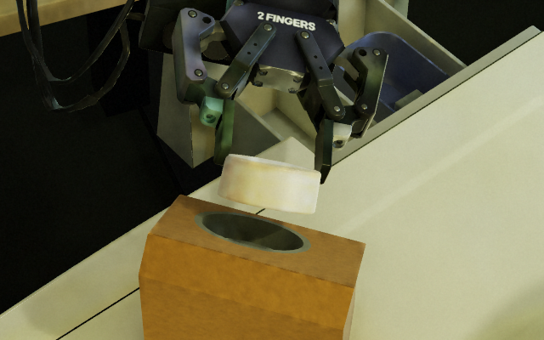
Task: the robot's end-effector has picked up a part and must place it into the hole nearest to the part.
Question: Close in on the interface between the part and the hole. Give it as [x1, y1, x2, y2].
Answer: [160, 110, 380, 330]
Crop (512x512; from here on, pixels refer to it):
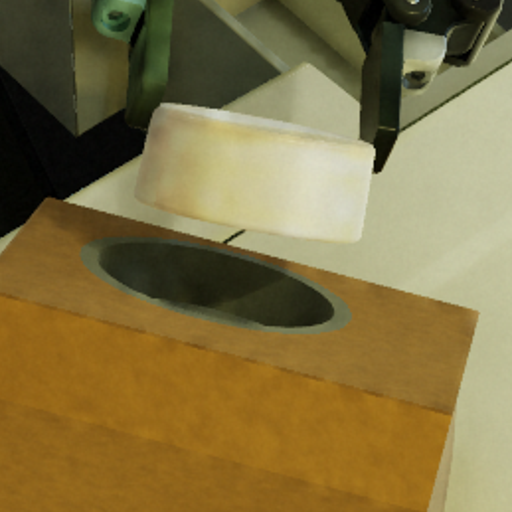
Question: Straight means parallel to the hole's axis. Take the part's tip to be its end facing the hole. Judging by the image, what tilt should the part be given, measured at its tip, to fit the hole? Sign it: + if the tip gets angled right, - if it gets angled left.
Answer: -2.7°
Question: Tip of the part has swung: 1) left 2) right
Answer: 2
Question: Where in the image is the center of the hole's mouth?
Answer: (215, 283)
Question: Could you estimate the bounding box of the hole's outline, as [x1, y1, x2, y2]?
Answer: [97, 242, 333, 327]
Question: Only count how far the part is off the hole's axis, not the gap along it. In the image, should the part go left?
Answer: Yes
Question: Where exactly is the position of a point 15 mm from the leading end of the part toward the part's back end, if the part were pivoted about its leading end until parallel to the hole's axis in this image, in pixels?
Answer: (258, 168)
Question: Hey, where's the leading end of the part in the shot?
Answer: (245, 221)
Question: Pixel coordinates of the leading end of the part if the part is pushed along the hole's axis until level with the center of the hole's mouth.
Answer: (230, 284)
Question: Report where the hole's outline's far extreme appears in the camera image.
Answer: (223, 253)
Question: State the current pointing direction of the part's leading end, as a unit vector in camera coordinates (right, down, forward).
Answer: [-0.19, 0.98, 0.06]
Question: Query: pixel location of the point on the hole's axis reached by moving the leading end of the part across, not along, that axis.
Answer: (231, 220)
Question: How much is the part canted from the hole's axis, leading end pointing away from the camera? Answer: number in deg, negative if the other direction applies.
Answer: -9.5
